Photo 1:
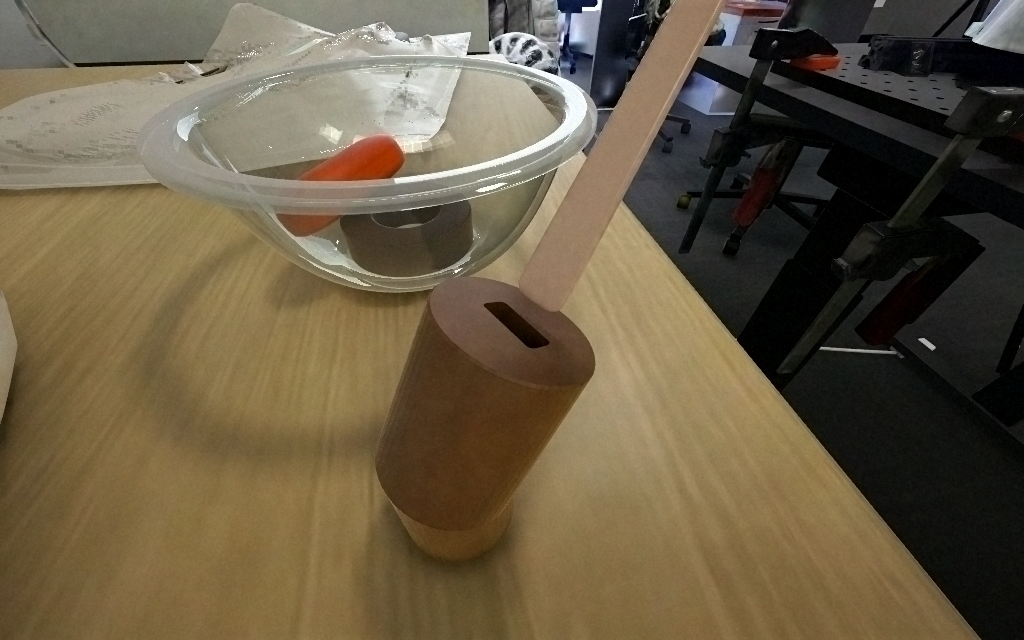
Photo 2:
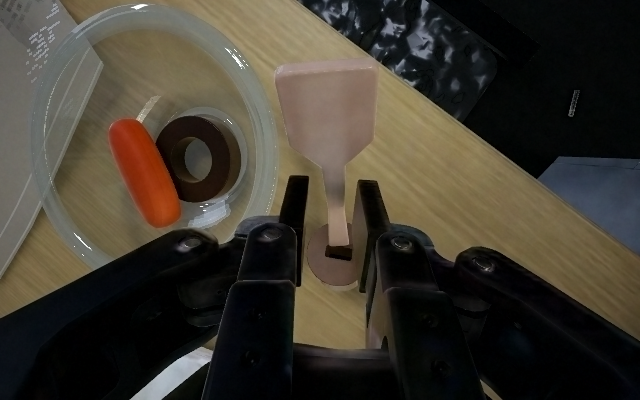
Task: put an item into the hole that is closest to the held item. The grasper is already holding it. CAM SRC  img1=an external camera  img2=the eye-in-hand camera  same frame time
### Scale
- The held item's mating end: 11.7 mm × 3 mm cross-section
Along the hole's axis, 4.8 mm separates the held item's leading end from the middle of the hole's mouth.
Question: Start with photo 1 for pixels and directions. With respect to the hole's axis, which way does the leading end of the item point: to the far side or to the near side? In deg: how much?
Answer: Near side, 3 deg
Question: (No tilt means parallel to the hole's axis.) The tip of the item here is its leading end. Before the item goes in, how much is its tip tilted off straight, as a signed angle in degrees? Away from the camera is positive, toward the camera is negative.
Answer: -3°
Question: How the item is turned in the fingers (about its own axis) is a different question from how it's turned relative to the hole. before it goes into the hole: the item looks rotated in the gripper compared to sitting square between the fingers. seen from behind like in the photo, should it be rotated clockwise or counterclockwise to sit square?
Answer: clockwise
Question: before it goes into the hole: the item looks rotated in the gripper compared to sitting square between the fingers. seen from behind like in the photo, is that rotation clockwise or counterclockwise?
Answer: counterclockwise
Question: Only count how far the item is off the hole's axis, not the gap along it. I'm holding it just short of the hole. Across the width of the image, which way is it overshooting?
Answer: To the right.
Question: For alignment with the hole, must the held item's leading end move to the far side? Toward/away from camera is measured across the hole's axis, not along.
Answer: No
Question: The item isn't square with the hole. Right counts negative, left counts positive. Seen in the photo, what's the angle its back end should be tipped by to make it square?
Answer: 2°
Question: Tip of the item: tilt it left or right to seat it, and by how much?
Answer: Right by 2°
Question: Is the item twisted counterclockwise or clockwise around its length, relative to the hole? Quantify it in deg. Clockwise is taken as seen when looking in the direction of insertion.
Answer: Counterclockwise, 14 deg
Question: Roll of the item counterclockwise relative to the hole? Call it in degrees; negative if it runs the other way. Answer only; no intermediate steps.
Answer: 14
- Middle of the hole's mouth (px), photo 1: (516, 323)
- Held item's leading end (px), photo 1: (536, 302)
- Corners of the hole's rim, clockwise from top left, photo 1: (481, 303), (503, 301), (552, 344), (530, 349)
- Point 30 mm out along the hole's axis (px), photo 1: (581, 190)
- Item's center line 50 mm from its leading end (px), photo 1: (672, 52)
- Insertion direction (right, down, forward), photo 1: [-0.39, 0.80, 0.46]
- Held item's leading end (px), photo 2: (338, 243)
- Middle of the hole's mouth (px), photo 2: (338, 252)
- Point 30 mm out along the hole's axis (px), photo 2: (337, 243)
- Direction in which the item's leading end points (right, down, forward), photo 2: [0.07, 0.36, 0.93]
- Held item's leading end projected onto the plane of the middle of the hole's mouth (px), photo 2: (339, 245)
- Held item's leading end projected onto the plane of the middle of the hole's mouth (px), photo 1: (527, 319)
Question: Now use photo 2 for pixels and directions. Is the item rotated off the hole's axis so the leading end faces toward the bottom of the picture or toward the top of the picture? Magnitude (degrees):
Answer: Down, 3 deg
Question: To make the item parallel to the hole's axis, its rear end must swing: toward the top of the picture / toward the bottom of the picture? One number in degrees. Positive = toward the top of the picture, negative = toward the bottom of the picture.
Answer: -3
